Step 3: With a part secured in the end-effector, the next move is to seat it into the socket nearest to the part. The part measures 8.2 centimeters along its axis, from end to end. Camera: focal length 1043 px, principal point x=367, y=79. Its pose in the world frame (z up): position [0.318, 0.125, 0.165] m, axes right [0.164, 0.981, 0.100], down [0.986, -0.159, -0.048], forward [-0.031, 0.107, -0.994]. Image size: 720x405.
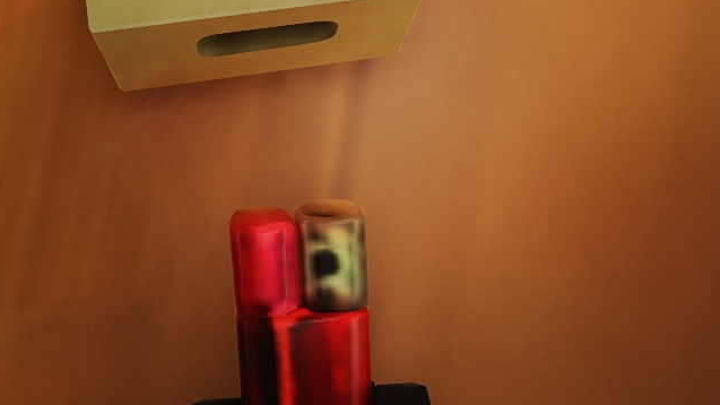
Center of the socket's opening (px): x=267, y=39

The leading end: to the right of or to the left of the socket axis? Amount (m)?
0.001 m right

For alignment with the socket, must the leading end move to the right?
No
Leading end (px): x=296, y=208

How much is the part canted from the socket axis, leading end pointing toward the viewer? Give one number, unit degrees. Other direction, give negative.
26

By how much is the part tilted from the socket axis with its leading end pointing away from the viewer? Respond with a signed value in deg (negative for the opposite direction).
-26
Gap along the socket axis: 0.028 m

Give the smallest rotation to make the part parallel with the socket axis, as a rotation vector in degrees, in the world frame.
[-2, -26, 5]

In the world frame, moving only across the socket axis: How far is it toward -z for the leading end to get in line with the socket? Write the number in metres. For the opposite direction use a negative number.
0.000
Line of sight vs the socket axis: 73 deg
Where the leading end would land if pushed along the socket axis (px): x=271, y=38

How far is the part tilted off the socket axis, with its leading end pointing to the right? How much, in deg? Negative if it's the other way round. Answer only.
6

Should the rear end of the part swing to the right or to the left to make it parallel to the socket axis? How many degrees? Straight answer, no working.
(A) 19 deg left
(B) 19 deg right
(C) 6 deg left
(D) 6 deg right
D
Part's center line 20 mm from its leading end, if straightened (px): x=316, y=339
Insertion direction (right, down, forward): [-0.17, -0.96, 0.24]
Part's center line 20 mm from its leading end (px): x=302, y=329

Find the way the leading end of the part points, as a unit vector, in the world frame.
[-0.97, 0.10, 0.23]
